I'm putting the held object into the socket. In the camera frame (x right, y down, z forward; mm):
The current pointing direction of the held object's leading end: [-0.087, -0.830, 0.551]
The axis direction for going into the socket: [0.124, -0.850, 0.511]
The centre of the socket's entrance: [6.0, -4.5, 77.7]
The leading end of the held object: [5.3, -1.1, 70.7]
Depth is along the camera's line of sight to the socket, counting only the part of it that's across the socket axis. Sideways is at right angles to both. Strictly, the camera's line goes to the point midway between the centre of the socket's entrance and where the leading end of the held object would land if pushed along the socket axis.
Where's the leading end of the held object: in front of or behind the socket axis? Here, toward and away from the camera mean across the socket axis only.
In front

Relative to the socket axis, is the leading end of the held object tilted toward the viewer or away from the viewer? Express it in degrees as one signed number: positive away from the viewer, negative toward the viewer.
+3

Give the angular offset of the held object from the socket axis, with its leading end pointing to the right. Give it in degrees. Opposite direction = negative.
-12
